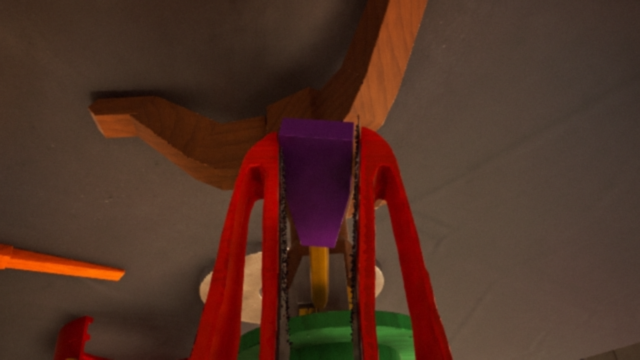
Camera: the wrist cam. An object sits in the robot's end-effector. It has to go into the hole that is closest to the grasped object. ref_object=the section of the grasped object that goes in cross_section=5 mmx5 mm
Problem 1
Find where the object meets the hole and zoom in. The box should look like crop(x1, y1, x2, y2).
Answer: crop(280, 250, 380, 350)
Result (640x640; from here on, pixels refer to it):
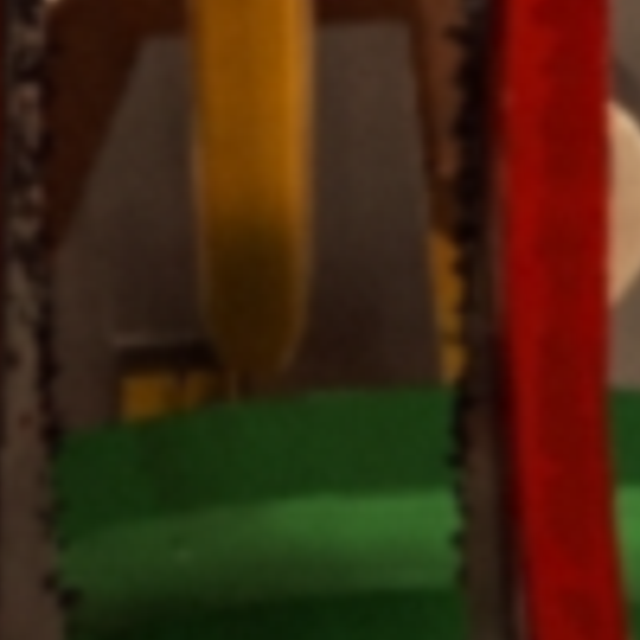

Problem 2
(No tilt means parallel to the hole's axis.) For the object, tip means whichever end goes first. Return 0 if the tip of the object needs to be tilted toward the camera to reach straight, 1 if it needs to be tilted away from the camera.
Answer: 1

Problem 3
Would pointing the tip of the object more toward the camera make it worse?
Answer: Yes

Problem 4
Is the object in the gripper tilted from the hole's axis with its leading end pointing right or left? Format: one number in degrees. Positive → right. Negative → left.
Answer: 1

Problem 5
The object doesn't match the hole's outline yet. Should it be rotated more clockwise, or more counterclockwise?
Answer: It should be rotated more counterclockwise.

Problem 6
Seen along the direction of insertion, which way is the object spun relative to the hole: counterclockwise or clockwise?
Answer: It's spun clockwise.

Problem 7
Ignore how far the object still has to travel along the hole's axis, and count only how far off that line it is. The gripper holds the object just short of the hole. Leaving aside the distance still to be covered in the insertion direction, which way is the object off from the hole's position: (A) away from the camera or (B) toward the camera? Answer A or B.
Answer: A

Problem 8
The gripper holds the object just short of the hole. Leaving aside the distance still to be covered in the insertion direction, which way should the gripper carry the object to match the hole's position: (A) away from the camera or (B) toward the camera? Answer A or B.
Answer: B

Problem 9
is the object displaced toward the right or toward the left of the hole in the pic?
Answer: toward the right
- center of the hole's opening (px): (179, 394)
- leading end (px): (257, 336)
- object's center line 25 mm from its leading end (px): (251, 47)
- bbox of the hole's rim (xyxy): [116, 334, 242, 456]
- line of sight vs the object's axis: 30 degrees
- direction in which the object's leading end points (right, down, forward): [0.01, 0.68, 0.74]
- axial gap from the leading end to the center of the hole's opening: 2.5 mm
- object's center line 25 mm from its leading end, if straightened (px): (260, 113)
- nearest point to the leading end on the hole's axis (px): (178, 375)
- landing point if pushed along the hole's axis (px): (256, 355)
